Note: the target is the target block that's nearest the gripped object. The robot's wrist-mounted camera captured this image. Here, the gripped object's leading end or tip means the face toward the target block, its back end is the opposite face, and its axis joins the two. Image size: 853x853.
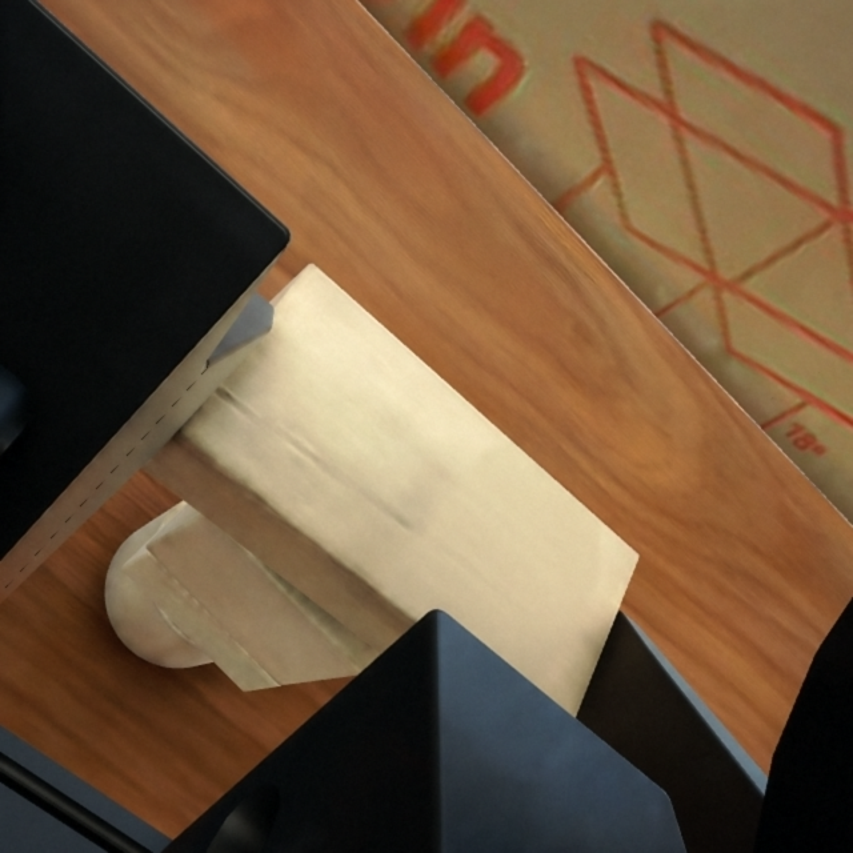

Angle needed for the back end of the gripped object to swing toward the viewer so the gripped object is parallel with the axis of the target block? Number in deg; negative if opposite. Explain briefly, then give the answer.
If it were straight, the gripped object would be seen about 32° from end-on
It's seen about 33° from end-on
Its back end leans 33 - 32 = 1° away from the viewer, so its leading end points toward the viewer
Answer: 1
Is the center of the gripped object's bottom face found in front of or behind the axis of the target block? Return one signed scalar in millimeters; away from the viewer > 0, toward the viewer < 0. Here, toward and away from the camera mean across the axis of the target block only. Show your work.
Leading end at (381, 526), target block at (356, 517)
Gap along the axis ≈ 2.3 mm
Pushed straight on, it lands at (373, 529)
Its miss has a component of 11.5 px away from the viewer
Scale that way ≈ 6.37 px/mm
Offset = 11.5 / 6.37 = 1.8 mm
Answer: 1.8
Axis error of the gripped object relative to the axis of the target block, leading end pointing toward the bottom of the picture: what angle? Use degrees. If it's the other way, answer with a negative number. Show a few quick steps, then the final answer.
Leading end at (381, 526)
10 mm back along its center line: (421, 510)
If it were straight, that would be at (420, 511)
The difference has a component of 0.9 px toward the top of the picture
At about 7.95 px/mm, that's 0.9 / 7.95 = 0.1 mm
Its back end leans asin(0.1 / 10) = 1° that way, so its leading end points toward the bottom of the picture
Answer: 1
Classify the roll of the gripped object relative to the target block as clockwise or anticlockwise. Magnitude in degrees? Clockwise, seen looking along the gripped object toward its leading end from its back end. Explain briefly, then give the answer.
Across its leading end, its midline runs from (205, 380) to (539, 655)
Matched to the target block, that would run from (225, 359) to (526, 679)
So it's rolled about 8° anticlockwise
Answer: anticlockwise, 8 degrees
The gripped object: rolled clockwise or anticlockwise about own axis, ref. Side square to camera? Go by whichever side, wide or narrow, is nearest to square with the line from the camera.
anticlockwise
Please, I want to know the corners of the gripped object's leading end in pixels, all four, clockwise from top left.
(265, 305), (574, 573), (498, 747), (137, 466)
